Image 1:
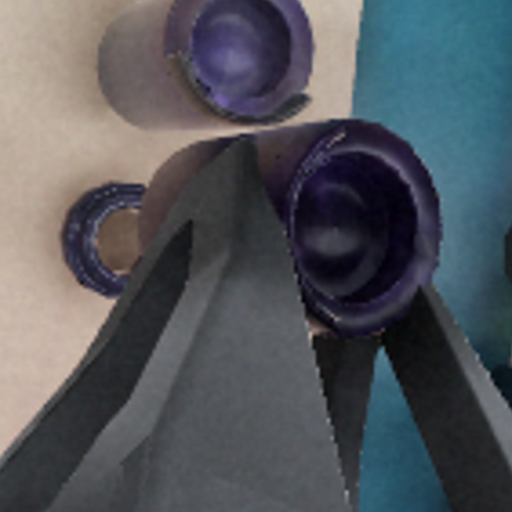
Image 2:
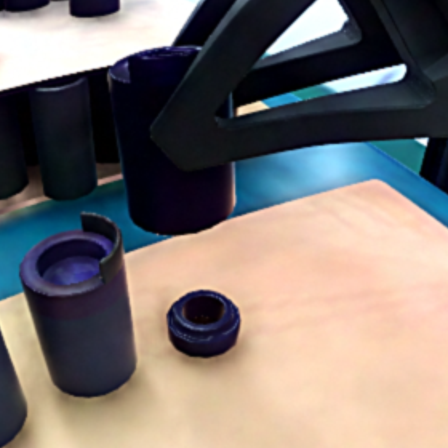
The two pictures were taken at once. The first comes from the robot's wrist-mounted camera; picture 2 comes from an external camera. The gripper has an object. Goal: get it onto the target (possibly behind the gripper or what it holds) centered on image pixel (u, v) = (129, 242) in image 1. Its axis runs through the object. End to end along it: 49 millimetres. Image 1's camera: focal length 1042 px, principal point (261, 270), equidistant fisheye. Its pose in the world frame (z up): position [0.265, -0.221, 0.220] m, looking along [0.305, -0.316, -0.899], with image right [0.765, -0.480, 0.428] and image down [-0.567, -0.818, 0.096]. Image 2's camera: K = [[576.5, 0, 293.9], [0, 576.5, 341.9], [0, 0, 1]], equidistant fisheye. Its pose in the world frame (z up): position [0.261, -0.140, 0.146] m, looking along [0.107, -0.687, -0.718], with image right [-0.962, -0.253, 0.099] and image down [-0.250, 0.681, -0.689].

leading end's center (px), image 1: (218, 227)
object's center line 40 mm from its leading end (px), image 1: (344, 228)
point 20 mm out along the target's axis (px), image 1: (162, 249)
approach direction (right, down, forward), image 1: [-0.43, -0.10, 0.90]
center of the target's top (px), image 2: (203, 308)
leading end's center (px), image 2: (182, 206)
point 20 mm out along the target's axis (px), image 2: (203, 261)
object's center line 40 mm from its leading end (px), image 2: (169, 73)
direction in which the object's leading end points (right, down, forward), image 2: [-0.03, 0.69, 0.72]
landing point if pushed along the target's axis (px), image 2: (185, 311)
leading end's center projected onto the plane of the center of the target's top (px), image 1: (141, 216)
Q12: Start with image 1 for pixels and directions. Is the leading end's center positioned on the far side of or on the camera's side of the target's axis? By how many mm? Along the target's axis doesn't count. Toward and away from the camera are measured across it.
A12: far side, 1.6 mm
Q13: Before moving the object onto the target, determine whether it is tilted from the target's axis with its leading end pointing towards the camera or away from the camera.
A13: towards
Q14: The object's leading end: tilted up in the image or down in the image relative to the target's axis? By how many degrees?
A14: down, 4°
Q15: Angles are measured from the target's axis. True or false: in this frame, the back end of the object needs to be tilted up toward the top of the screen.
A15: False
